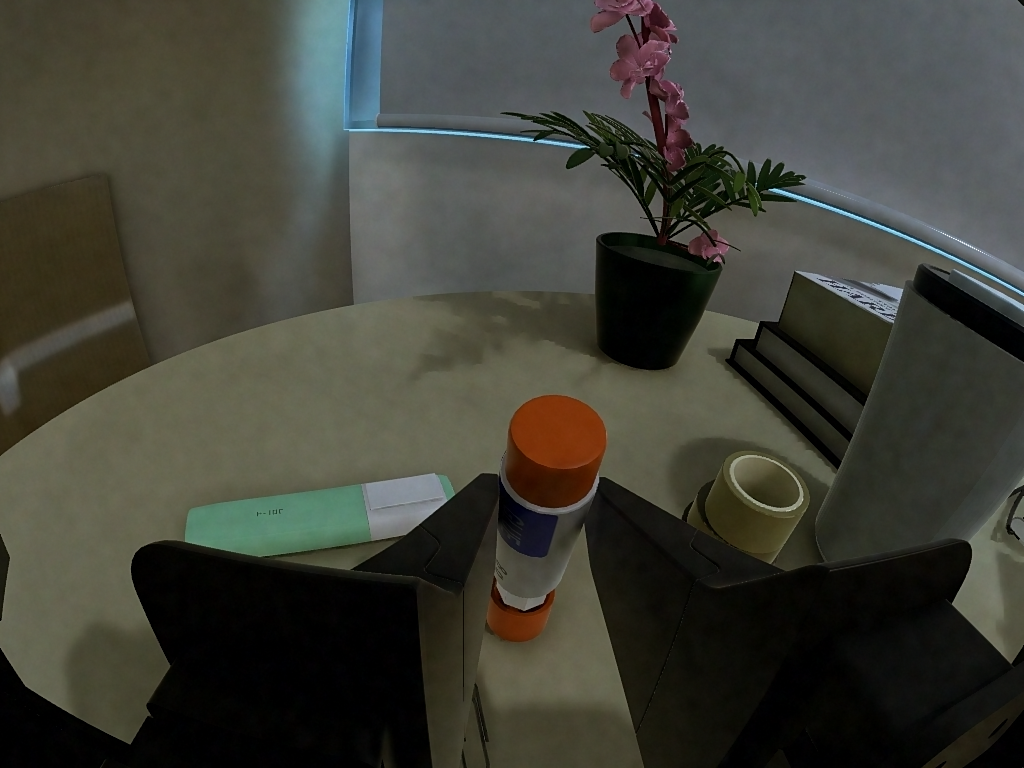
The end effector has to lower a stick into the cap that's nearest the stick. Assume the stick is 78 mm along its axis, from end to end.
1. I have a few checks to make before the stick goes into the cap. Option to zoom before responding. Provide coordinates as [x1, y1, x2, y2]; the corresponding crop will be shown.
[450, 440, 730, 720]
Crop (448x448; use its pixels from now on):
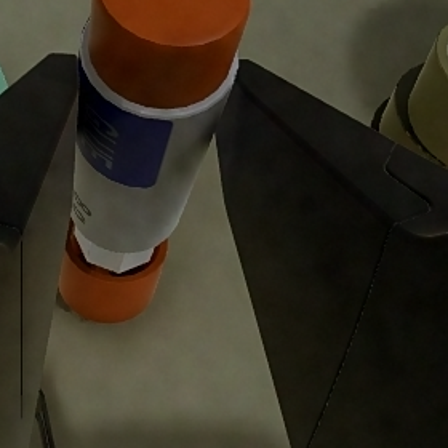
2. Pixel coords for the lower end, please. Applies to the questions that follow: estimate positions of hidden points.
(117,233)
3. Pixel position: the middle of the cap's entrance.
(115,239)
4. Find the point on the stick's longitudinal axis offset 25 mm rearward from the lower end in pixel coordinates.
(129,181)
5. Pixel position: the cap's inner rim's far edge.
(123,204)
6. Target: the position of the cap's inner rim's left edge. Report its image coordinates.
(71,230)
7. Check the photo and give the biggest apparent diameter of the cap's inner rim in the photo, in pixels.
90
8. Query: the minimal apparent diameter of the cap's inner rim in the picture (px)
72
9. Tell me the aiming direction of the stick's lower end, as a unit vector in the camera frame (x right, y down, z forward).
[-0.06, 0.71, 0.70]
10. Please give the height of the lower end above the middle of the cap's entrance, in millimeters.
5.0
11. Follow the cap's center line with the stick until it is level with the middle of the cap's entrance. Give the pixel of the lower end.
(114,246)
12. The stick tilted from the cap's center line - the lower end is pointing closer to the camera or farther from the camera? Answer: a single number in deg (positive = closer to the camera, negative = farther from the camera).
-13
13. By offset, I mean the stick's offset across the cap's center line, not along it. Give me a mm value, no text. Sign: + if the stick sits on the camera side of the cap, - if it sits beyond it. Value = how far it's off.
2.0
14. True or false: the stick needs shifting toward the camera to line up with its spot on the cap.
False
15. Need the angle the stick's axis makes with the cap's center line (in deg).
13
